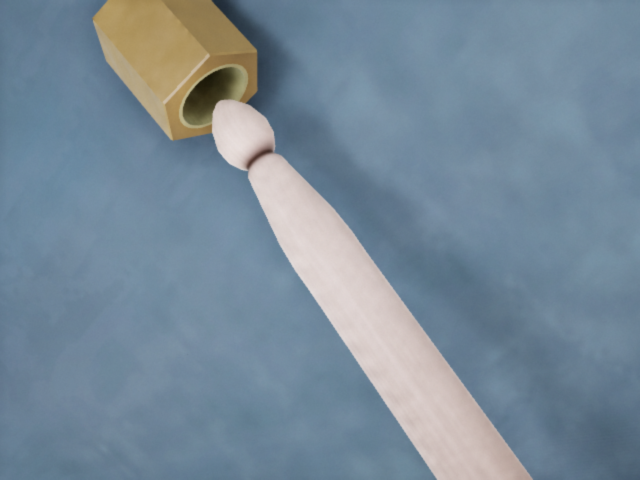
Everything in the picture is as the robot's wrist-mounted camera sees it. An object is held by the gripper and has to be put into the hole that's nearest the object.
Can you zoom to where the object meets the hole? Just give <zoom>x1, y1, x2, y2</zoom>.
<zoom>130, 0, 370, 240</zoom>
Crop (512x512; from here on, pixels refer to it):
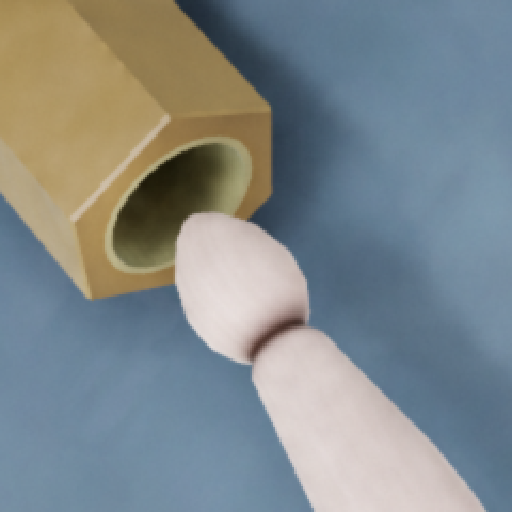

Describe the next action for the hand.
Tilt the object's tail end 5 degrees right and 4 degrees away from the camera, pivoting on its leading end. Then push it straight in.
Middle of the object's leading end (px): (191, 219)
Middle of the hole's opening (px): (180, 207)
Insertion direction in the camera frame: [-0.63, -0.73, 0.26]
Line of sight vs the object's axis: 56 degrees
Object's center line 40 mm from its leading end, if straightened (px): (413, 474)
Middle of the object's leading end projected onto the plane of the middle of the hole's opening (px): (175, 201)
